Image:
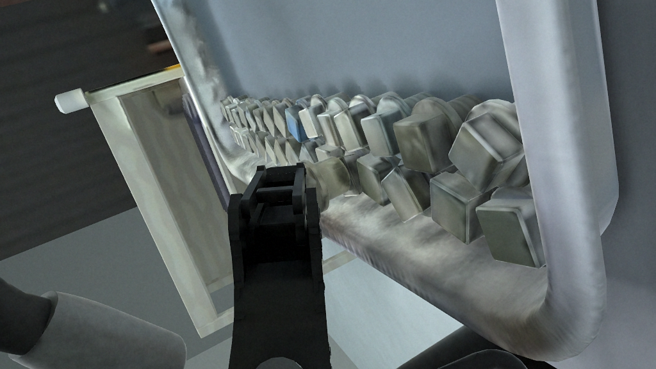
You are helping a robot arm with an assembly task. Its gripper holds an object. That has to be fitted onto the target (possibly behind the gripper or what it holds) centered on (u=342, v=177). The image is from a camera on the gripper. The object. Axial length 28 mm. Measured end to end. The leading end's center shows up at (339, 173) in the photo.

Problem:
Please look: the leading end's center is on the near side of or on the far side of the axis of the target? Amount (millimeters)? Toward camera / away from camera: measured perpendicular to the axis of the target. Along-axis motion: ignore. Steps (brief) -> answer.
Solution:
Leading end at (339, 173), target at (342, 177)
Gap along the axis ≈ 1.9 mm
Pushed straight on, it lands at (342, 172)
Its miss has a component of 2.4 px to the near side
Scale that way ≈ 0.7 px/mm
Offset = 2.4 / 0.7 = 3.4 mm
So: 3.4 mm to the near side
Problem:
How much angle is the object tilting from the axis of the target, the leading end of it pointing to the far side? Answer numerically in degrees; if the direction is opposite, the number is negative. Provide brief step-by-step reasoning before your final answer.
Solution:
Leading end at (339, 173)
10 mm back along its center line: (323, 181)
If it were straight, that would be at (322, 181)
The difference has a component of 0.9 px to the near side
At about 0.63 px/mm, that's 0.9 / 0.63 = 1.4 mm
Its rear end leans asin(1.4 / 10) = 8° that way, so its leading end points to the far side
So: +8
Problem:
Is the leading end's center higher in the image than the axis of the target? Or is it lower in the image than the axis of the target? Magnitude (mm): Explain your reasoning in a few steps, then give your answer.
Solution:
Leading end at (339, 173), target at (342, 177)
Gap along the axis ≈ 1.9 mm
Pushed straight on, it lands at (342, 172)
Its miss has a component of 4.8 px toward the top of the picture
Scale that way ≈ 1.98 px/mm
Offset = 4.8 / 1.98 = 2.4 mm
So: 2.4 mm higher
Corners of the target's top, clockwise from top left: (328, 160), (342, 156), (358, 196), (343, 197)
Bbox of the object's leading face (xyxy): [328, 155, 351, 191]
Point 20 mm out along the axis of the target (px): (308, 193)
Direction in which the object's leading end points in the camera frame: [0.82, -0.37, 0.44]
